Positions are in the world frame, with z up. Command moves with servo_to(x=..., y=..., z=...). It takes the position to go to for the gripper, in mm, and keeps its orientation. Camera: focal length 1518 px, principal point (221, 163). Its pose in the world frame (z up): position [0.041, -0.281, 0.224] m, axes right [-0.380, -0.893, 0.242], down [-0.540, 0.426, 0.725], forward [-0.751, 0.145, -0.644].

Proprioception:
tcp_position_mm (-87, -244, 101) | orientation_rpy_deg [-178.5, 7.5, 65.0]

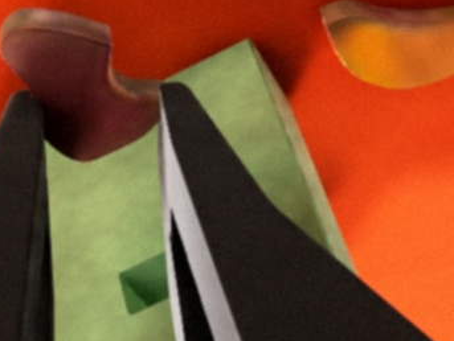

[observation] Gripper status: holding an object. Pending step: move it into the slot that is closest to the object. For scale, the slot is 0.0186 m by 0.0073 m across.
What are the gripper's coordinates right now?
(-87, -244, 101)

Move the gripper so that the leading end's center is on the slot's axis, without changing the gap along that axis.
servo_to(x=-87, y=-239, z=100)
